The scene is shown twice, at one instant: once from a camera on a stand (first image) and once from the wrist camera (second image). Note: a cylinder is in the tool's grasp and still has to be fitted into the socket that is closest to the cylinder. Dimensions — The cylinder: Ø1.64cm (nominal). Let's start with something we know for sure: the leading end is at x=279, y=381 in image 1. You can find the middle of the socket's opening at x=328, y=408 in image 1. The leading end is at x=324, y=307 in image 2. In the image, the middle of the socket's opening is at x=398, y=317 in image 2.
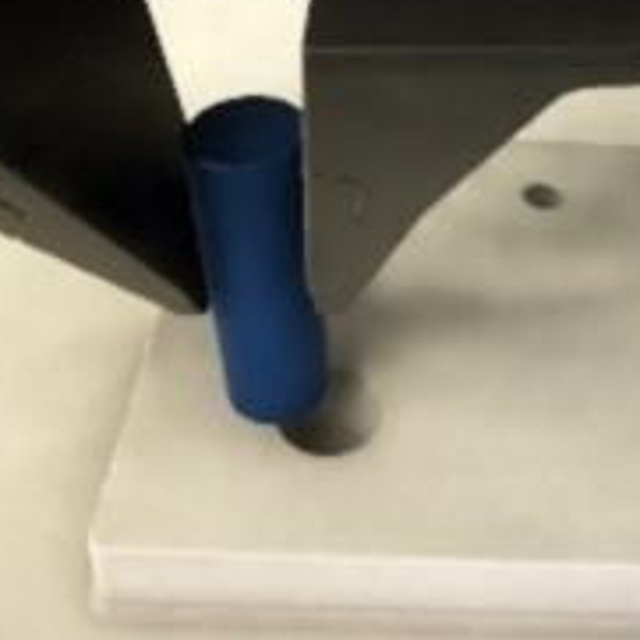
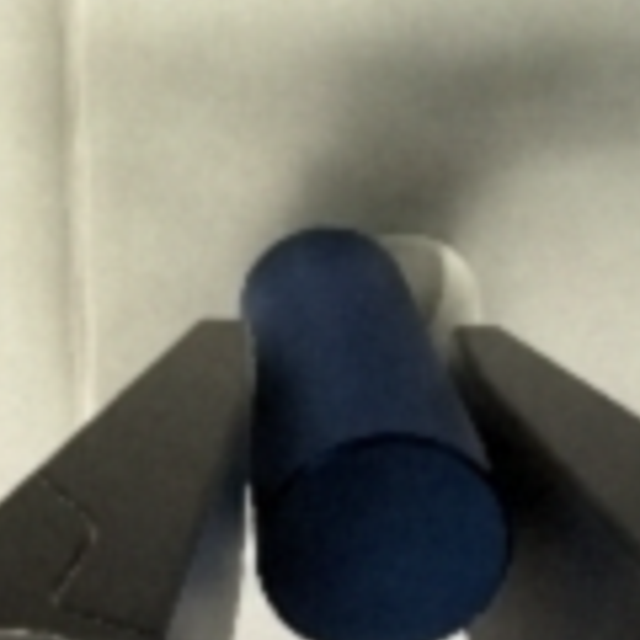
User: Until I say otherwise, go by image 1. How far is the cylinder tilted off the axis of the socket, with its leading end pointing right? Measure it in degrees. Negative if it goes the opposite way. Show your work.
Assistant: Leading end at x=279, y=381
30 mm back along its center line: x=260, y=239
If it were straight, that would be at x=280, y=231
The difference has a component of 19.8 px left
At about 7.17 px/mm, that's 19.8 / 7.17 = 2.8 mm
Its back end leans asin(2.8 / 30) = 5° that way, so its leading end points right
Answer: 5
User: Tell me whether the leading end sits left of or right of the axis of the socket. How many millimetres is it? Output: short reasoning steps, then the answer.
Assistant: Leading end at x=279, y=381, socket at x=328, y=408
Gap along the axis ≈ 3.2 mm
Pushed straight in, it lands at x=279, y=395
Its miss has a component of 50.0 px left
Scale that way ≈ 6.34 px/mm
Offset = 50.0 / 6.34 = 7.9 mm
Answer: 7.9 mm left
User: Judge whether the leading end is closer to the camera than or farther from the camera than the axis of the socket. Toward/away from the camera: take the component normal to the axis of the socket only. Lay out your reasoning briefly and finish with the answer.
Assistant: Image 1: leading end at x=279, y=381, socket at x=328, y=408
Image 2: leading end at x=324, y=307, socket at x=398, y=317
Let g be the gap along the axis, d the offset away from image 1's camera, and s the offset to the right in image 1
s ≈ -7.9 mm
In image 1 it looks 3.9 mm out along the axis: 0.64 g + 0.77 d + 0.03 s = 3.9
In image 2 it looks -5.2 mm out along the axis: 0.35 g - 0.77 d + 0.54 s = -5.2
Solving: g = 3.2 mm, d = 2.7 mm
Answer: farther
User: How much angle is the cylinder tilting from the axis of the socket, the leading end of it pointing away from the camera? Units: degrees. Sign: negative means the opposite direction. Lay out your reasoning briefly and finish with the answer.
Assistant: Leading end at x=279, y=381
30 mm back along its center line: x=260, y=239
If it were straight, that would be at x=280, y=231
The difference has a component of 6.7 px closer to the camera
At about 4.65 px/mm, that's 6.7 / 4.65 = 1.4 mm
Its back end leans asin(1.4 / 30) = 3° that way, so its leading end points farther from the camera
Answer: 3
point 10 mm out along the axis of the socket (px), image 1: x=330, y=363
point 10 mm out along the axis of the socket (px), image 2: x=422, y=346
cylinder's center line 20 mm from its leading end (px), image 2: x=343, y=384
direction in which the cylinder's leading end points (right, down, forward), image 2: [0.00, -0.21, 0.98]
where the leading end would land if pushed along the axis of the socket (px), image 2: x=318, y=299
